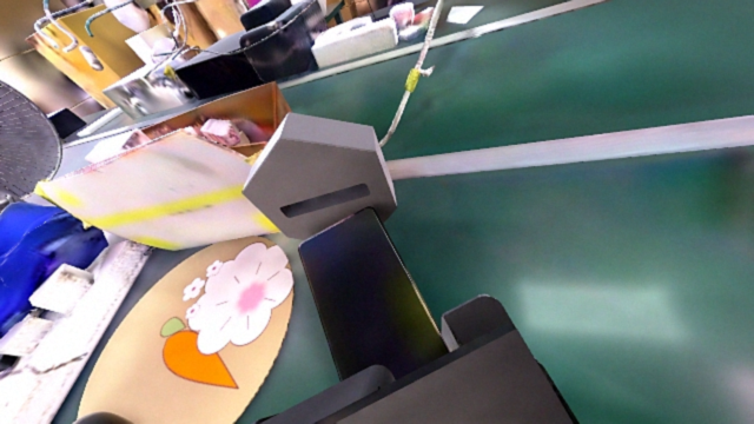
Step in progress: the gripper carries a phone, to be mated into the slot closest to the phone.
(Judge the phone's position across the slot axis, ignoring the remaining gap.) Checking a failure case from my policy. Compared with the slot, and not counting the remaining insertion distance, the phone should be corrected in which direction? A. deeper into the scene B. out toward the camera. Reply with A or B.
B

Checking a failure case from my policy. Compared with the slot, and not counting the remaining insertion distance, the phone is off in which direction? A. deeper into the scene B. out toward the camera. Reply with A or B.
A

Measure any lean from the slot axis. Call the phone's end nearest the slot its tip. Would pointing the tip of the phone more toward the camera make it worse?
Yes

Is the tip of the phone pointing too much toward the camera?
Yes

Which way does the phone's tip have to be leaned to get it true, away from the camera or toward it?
Away

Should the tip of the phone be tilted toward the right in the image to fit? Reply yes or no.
yes

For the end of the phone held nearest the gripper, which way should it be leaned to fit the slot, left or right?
left

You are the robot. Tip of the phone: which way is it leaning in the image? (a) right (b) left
b

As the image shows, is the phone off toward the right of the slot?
Yes

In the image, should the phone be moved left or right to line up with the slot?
Left

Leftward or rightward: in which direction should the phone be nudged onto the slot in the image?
Leftward
